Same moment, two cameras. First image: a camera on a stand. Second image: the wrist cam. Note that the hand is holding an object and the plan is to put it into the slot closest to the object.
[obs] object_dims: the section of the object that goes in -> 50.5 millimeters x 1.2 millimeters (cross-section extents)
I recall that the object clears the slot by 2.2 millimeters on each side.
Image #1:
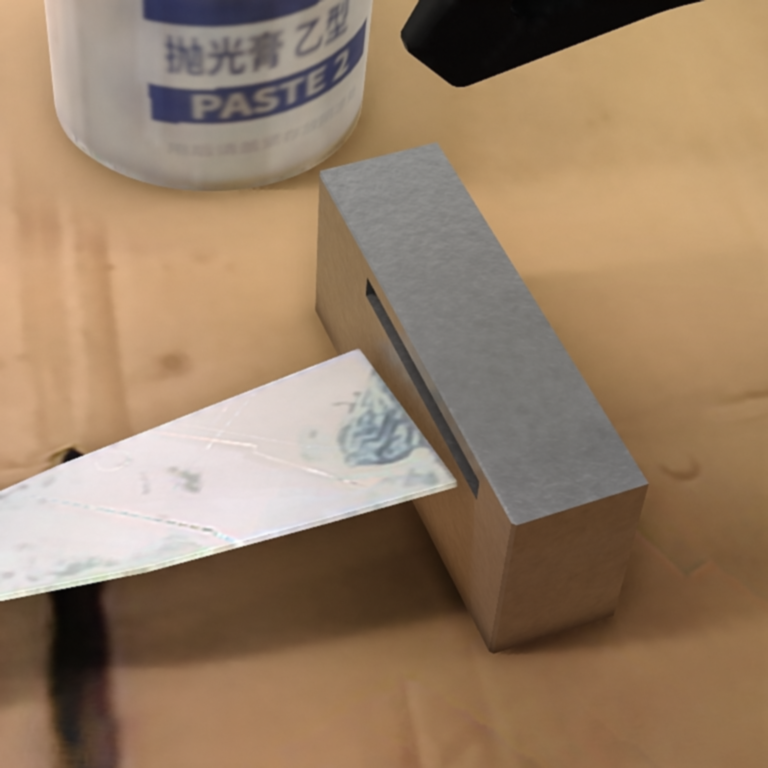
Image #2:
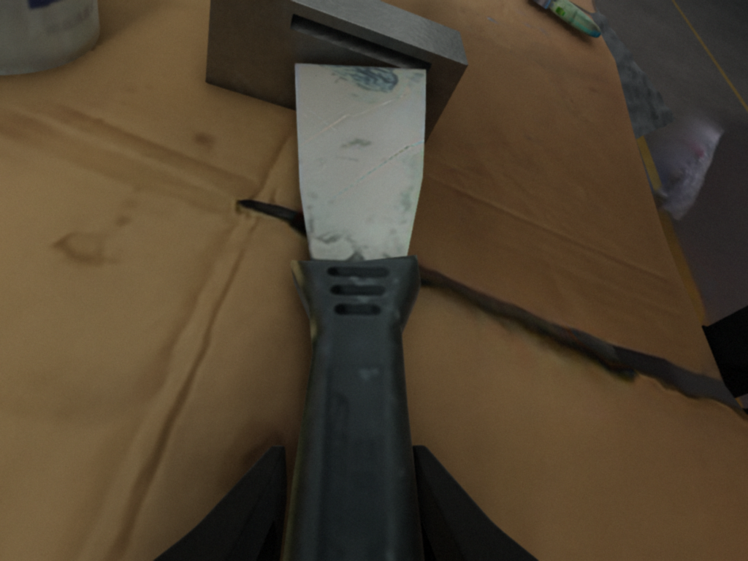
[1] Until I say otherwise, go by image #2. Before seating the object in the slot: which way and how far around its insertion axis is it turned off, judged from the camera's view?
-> counterclockwise 17°
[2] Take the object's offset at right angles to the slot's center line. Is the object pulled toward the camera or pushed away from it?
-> pushed
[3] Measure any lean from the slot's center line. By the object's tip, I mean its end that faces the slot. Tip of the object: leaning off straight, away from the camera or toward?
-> Toward
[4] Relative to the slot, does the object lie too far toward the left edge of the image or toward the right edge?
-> It lies too far toward the left edge.
